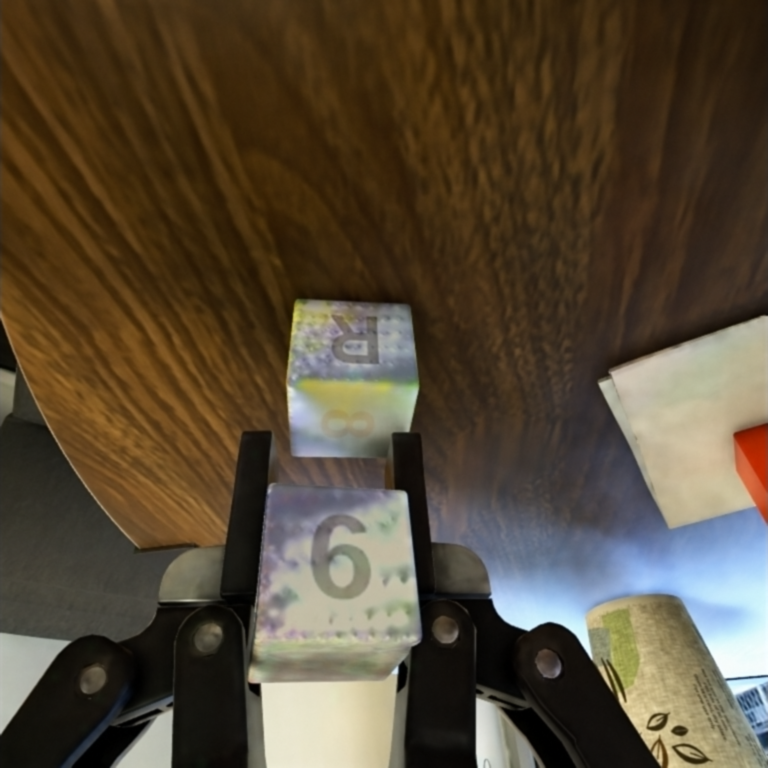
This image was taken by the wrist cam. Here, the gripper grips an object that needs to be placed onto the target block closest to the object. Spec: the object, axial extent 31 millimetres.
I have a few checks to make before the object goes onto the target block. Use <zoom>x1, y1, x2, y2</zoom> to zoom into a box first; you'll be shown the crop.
<zoom>110, 358, 520, 768</zoom>
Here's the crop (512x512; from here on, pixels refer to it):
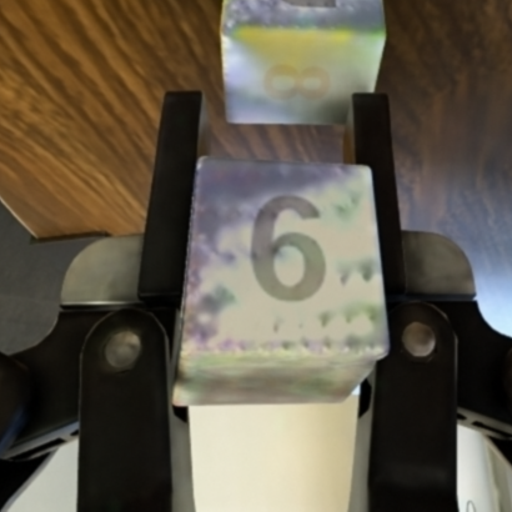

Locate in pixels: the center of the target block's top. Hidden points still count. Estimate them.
(300, 83)

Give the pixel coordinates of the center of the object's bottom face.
(274, 199)

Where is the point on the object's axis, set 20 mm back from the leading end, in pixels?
(273, 311)

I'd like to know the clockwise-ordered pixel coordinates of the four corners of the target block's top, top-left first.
(218, 30), (388, 34), (367, 127), (225, 125)

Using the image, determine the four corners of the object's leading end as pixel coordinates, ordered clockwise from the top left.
(197, 151), (372, 163), (334, 237), (187, 231)

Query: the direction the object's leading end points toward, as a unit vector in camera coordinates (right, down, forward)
[-0.06, -0.75, 0.66]

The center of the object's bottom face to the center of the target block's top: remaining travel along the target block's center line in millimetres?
18.9 mm

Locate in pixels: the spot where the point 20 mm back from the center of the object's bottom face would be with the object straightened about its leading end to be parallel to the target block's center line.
(271, 311)

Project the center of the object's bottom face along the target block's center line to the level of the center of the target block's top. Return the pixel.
(275, 114)

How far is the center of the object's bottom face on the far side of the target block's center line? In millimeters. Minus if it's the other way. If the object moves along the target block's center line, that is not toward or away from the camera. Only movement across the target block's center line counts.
10.4

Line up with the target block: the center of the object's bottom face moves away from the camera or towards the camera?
towards

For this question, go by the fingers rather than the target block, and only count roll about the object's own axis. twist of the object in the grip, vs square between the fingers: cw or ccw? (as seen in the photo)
cw

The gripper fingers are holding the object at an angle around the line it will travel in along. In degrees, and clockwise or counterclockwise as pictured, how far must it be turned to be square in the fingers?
9 degrees, counterclockwise

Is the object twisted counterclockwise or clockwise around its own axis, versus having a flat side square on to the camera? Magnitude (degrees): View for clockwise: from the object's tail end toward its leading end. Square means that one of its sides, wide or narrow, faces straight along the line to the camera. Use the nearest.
9 deg clockwise

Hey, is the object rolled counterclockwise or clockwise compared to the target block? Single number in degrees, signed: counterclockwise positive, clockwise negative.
-8

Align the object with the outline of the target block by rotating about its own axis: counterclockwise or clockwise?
counterclockwise
